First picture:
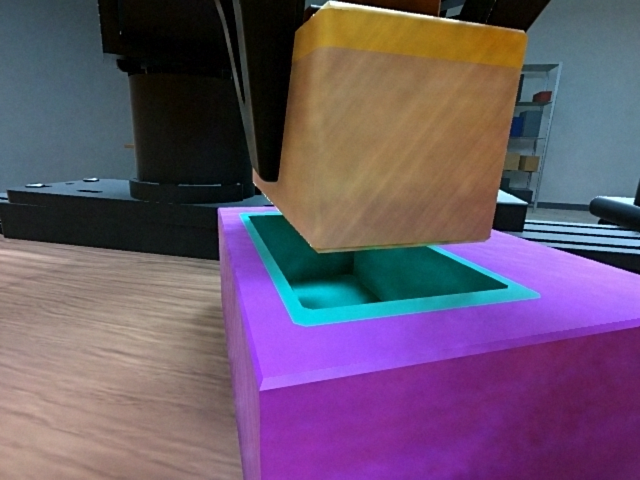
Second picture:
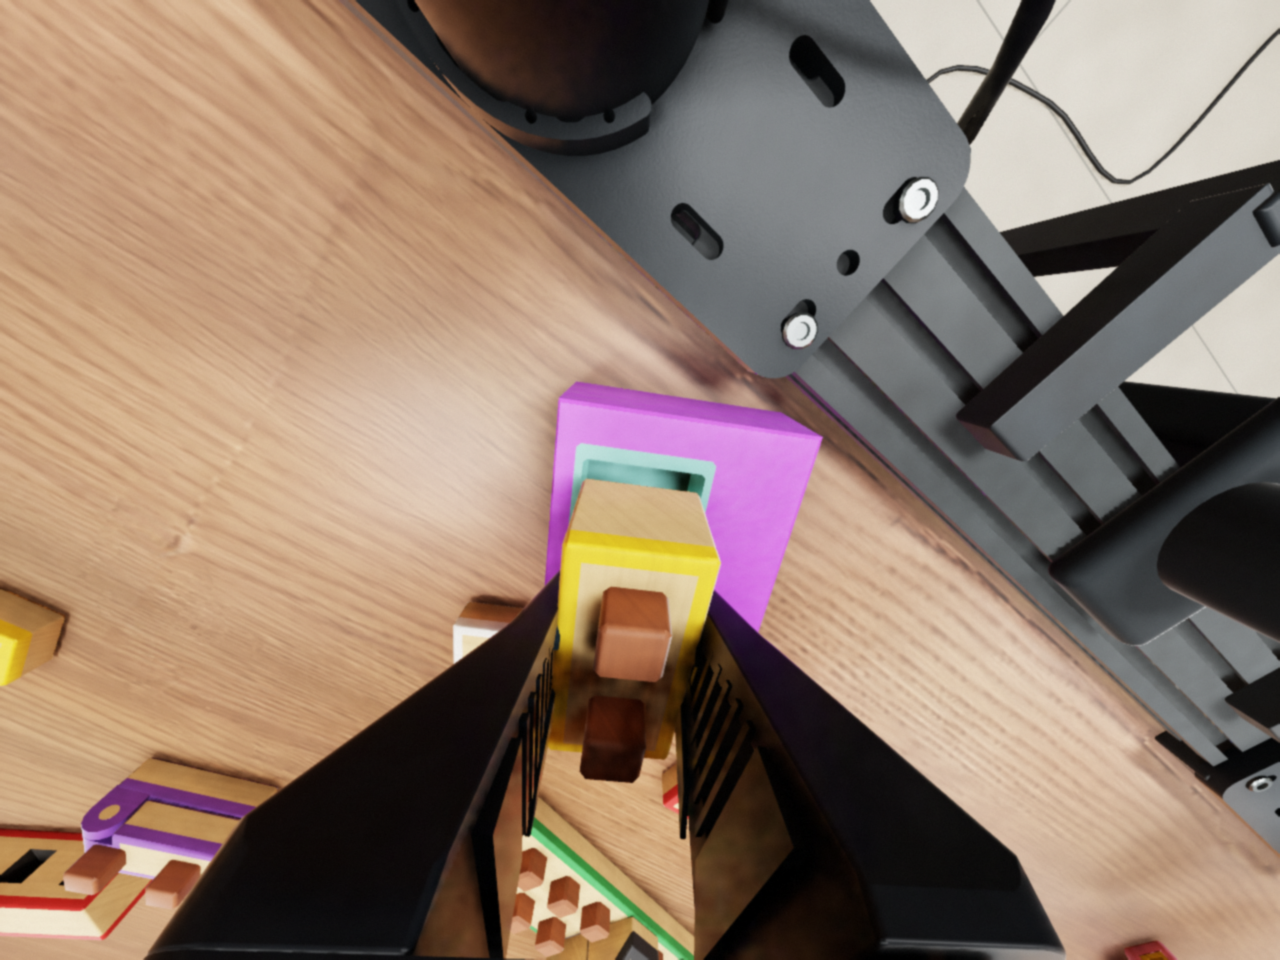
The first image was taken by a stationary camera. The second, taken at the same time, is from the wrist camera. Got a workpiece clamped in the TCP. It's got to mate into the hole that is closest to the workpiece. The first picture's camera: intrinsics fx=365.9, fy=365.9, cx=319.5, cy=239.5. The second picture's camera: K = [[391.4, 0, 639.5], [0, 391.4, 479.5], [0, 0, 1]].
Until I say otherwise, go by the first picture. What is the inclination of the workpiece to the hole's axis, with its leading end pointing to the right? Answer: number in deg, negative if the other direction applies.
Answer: -1
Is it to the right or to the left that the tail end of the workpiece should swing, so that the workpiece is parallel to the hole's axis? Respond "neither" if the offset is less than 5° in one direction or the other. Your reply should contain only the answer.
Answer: neither
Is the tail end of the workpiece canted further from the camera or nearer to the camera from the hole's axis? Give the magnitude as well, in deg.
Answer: nearer, 2°
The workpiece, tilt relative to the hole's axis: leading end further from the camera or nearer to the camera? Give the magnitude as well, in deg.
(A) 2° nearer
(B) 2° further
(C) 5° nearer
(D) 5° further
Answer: B
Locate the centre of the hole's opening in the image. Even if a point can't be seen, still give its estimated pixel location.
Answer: (340, 240)
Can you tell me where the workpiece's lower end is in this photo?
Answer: (339, 206)
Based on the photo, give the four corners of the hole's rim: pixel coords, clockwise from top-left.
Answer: (247, 215), (355, 212), (513, 287), (304, 310)
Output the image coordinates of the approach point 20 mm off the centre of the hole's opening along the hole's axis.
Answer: (344, 154)
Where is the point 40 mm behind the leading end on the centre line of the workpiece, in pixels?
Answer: (350, 10)
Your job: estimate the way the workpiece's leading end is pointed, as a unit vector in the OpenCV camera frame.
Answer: [-0.04, 0.95, 0.30]
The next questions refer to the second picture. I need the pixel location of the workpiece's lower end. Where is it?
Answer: (626, 579)
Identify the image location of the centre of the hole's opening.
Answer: (628, 565)
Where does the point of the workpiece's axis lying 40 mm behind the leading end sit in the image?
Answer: (621, 703)
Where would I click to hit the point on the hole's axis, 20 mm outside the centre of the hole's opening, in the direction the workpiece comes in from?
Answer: (627, 607)
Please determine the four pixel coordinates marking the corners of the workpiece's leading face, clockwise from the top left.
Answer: (583, 476), (700, 491), (661, 661), (567, 651)
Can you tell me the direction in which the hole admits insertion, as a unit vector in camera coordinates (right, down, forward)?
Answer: [-0.01, -0.37, 0.93]
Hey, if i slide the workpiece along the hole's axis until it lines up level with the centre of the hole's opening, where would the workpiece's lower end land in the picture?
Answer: (627, 564)
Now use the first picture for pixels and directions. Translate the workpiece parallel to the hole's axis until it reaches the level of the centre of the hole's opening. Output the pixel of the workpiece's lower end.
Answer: (337, 240)
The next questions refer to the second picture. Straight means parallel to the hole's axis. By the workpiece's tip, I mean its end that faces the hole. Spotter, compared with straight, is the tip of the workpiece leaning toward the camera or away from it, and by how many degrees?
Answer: Toward the camera, 2°
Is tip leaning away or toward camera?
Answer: toward
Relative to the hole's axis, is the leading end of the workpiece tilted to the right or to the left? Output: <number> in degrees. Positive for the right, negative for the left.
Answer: 0
